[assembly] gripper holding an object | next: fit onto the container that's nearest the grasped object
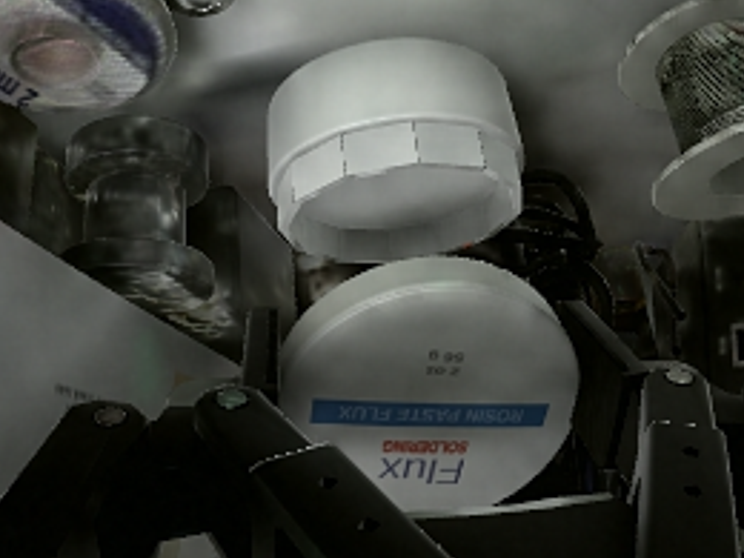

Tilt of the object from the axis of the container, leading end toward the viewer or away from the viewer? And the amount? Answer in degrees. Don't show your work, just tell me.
42 deg away
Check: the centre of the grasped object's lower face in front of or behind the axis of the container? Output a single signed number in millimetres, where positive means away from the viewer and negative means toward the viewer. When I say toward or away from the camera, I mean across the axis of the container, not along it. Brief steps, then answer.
Leading end at (422, 385), container at (403, 220)
Gap along the axis ≈ 38.6 mm
Pushed straight on, it lands at (402, 220)
Its miss has a component of 0.6 px toward the viewer
Scale that way ≈ 1.67 px/mm
Offset = 0.6 / 1.67 = 0.4 mm
So: -0.4
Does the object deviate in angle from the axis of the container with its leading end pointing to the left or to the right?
left
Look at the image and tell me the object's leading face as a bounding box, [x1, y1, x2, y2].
[272, 253, 563, 489]
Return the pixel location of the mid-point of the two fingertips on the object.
(415, 335)
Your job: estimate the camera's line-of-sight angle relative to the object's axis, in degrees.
38
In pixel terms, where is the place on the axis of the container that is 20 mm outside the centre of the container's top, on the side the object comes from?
(413, 303)
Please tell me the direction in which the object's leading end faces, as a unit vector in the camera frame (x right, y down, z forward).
[-0.04, -0.37, 0.93]
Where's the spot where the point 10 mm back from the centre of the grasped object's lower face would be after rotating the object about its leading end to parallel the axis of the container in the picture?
(427, 430)
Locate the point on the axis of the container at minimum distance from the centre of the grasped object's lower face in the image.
(423, 385)
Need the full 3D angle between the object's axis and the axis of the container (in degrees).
42
